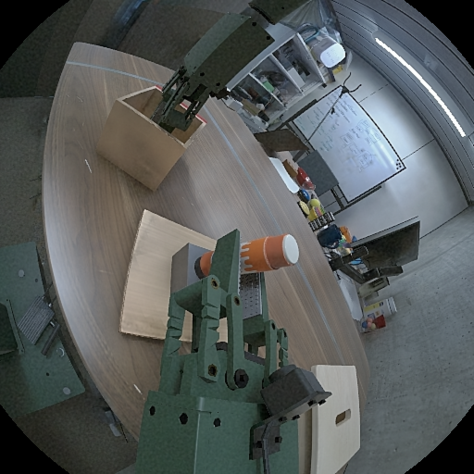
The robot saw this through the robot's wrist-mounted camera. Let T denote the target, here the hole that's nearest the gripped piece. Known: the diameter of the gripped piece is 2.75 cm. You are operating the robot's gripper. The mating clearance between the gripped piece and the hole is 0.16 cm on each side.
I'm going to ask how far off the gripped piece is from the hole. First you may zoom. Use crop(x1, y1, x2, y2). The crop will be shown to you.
crop(200, 170, 330, 300)
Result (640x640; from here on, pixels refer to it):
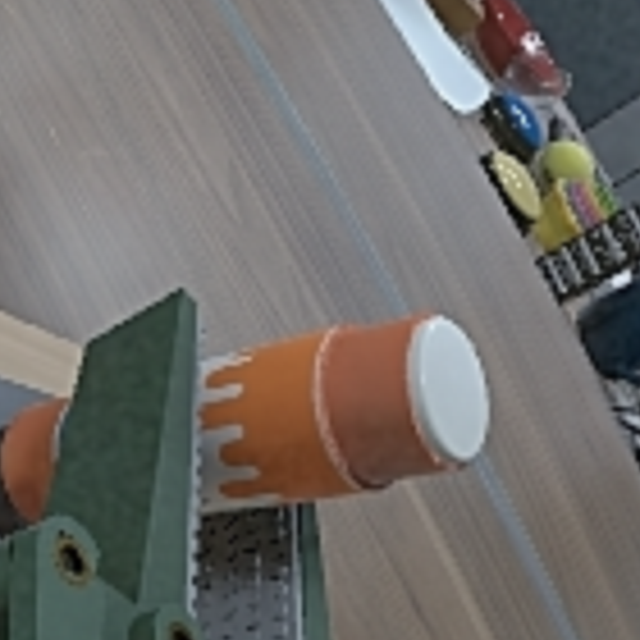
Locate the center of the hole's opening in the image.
(32, 491)
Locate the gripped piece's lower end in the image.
(50, 466)
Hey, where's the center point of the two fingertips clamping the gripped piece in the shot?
(198, 394)
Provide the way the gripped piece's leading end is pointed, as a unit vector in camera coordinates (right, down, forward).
[-0.74, 0.21, 0.64]
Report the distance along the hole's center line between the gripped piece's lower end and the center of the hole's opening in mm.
5.5 mm
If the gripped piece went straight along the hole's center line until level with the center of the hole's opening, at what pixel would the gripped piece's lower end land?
(35, 475)
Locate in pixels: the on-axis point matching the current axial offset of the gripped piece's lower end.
(47, 482)
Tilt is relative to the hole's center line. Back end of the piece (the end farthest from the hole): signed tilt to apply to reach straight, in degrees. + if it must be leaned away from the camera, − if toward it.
4°
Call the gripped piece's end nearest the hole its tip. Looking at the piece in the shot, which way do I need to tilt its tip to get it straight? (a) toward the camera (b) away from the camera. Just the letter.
a
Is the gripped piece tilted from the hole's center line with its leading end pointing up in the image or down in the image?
up
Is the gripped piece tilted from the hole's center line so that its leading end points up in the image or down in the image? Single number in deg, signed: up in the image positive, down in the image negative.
14
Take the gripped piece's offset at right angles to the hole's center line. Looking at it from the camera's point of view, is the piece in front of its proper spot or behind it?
behind
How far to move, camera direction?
3.0 mm toward the camera.
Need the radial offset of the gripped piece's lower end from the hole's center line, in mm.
4.0
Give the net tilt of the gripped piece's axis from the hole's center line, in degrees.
14
